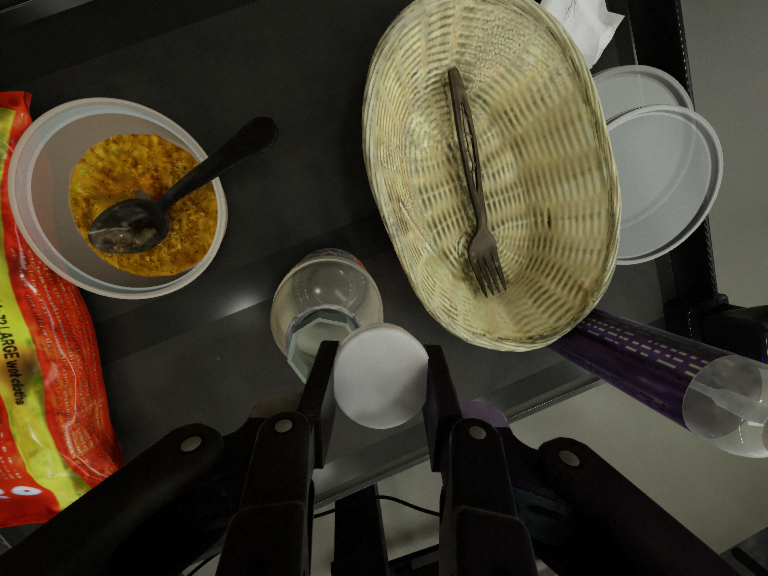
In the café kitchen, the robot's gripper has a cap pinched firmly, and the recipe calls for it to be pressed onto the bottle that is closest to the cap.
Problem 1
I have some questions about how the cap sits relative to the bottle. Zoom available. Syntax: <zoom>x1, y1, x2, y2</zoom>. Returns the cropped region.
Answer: <zoom>210, 180, 540, 510</zoom>
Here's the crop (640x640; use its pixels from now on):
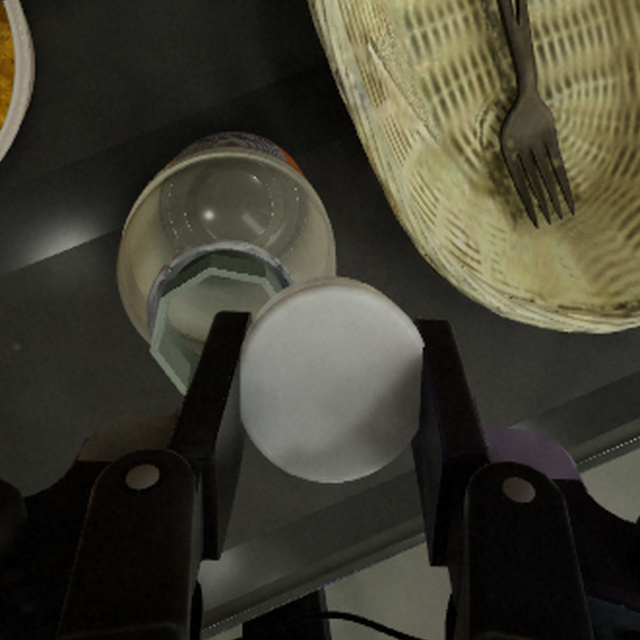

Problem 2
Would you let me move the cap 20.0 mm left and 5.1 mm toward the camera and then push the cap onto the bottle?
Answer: Not yet. Tilt the cap's rear end 2 deg right and 13 deg away from the camera, pivoting on its leading end. Then make that move, and slide it straight on.

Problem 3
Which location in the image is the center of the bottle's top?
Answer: (223, 336)

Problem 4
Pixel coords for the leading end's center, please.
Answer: (329, 365)

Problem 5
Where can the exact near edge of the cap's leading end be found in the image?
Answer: (323, 276)

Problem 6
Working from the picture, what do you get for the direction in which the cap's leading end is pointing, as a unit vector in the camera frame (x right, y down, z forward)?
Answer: [-0.07, 0.04, 1.00]

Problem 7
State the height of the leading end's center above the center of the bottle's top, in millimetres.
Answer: 6.9

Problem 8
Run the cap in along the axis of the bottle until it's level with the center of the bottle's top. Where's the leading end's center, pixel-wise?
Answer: (325, 350)
